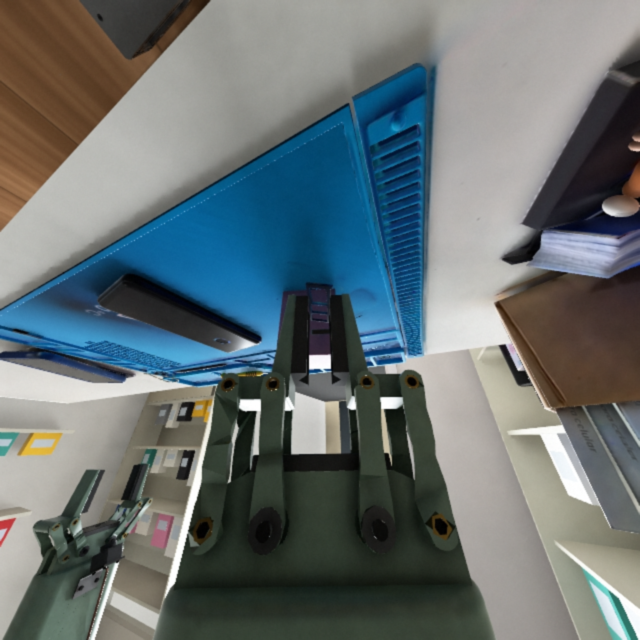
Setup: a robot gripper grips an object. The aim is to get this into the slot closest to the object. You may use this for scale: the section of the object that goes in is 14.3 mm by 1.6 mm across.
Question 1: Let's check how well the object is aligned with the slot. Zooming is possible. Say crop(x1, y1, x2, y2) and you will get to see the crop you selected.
crop(270, 280, 370, 380)
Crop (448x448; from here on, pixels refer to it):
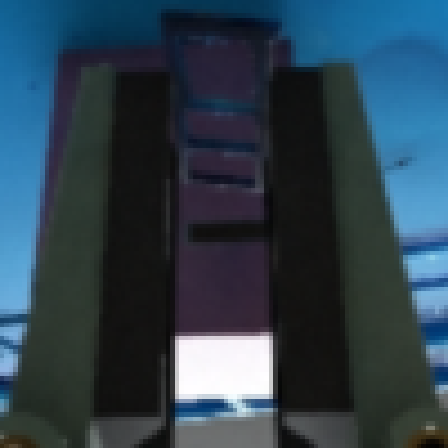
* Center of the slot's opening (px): (233, 231)
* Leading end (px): (223, 183)
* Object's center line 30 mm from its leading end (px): (214, 58)
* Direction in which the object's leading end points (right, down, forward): [0.04, 0.56, 0.83]
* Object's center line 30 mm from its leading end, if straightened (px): (203, 71)
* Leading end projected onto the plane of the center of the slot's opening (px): (238, 263)
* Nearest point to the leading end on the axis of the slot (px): (217, 147)

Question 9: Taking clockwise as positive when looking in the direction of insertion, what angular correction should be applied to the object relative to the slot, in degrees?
-9°

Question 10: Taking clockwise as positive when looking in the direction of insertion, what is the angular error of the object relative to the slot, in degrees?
9°

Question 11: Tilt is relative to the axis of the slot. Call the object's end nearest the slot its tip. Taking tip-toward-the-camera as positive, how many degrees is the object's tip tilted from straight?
4 degrees

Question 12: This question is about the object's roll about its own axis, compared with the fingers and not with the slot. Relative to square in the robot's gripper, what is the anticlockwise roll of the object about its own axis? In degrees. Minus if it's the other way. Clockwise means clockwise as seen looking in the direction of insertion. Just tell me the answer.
-10

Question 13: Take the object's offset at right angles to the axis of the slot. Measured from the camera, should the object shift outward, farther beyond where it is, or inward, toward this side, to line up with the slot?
Outward

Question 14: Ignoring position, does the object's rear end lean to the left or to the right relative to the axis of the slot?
Right

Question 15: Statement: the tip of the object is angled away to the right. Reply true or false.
false
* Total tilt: 5°
